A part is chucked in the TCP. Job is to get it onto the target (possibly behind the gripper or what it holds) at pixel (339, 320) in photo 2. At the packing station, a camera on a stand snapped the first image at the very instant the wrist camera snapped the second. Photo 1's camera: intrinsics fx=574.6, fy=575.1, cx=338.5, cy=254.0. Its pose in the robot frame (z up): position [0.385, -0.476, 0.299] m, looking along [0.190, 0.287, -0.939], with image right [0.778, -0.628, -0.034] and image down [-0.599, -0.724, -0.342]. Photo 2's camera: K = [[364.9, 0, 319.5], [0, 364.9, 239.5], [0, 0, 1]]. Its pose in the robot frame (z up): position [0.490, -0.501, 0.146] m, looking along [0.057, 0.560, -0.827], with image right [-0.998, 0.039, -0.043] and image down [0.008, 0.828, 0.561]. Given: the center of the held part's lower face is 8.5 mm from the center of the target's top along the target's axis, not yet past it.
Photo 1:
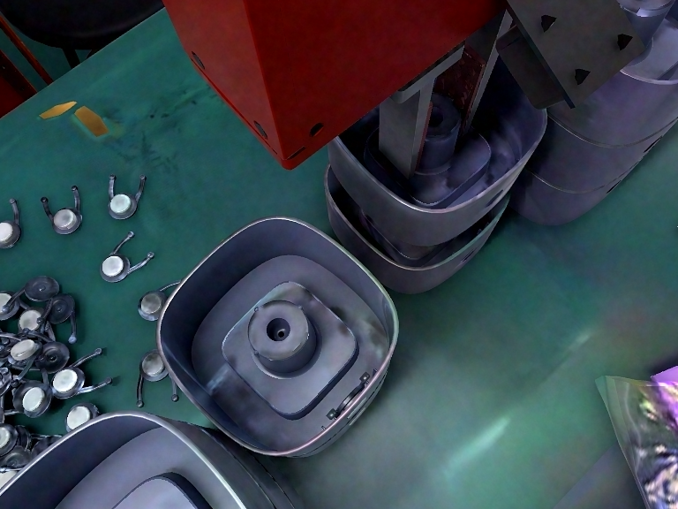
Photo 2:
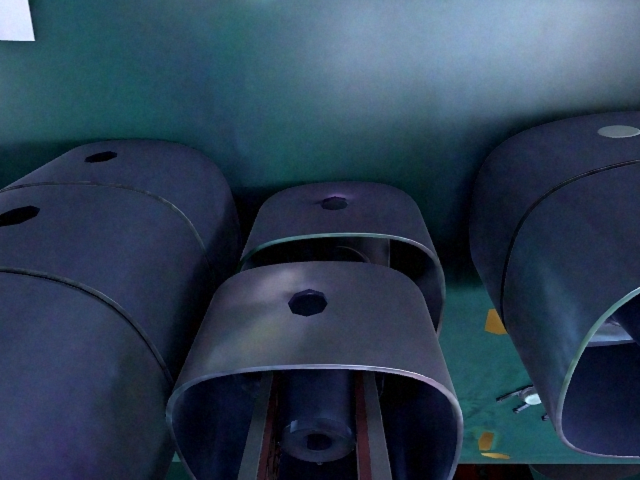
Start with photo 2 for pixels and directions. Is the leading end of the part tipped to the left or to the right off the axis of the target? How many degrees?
1° left
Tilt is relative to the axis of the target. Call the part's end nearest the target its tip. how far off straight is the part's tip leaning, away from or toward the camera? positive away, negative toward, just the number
+2°
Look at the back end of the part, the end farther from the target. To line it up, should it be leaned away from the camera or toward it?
Away
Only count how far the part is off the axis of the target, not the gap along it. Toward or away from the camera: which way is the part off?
Away from the camera
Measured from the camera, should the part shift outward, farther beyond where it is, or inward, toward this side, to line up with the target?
Inward
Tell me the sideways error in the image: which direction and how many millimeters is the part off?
Left, 7.1 mm
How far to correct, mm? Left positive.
-7.1 mm
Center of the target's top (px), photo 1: [416, 181]
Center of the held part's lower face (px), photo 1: [422, 157]
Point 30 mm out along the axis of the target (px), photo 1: [422, 150]
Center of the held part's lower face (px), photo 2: [320, 345]
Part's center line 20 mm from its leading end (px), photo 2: [318, 390]
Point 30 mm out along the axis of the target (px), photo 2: [339, 387]
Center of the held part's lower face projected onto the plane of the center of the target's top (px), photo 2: [321, 328]
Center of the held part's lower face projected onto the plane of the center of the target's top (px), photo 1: [421, 166]
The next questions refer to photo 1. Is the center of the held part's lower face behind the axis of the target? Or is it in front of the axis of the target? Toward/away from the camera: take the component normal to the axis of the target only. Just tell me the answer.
Behind
